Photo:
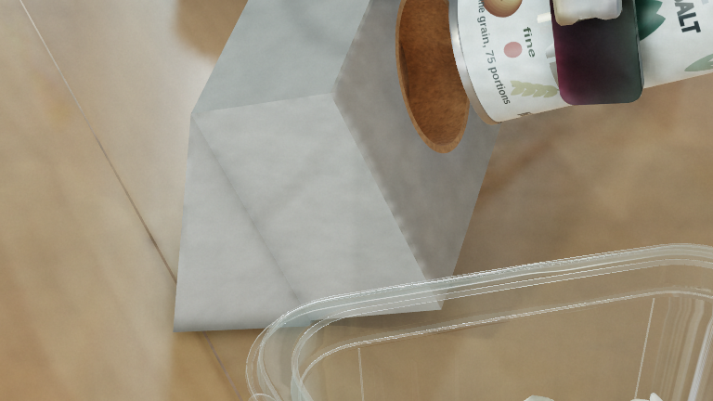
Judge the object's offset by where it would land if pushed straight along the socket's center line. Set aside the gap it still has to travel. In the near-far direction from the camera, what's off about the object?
It's too far from the camera.
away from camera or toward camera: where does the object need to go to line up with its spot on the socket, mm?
toward camera, 3.3 mm
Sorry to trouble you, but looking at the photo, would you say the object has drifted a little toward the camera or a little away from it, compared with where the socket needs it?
away
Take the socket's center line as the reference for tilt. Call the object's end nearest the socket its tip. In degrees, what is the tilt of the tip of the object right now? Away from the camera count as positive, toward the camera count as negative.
-7°
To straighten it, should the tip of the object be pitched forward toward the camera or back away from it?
The tip should be pitched back away from the camera.
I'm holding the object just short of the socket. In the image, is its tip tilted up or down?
Down
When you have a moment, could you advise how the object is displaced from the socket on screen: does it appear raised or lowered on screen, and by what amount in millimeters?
Raised, 1.8 mm
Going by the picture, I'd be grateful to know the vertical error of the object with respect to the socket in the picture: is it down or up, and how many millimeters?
Up, 1.8 mm
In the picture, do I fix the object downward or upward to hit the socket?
Fix it downward in the picture.
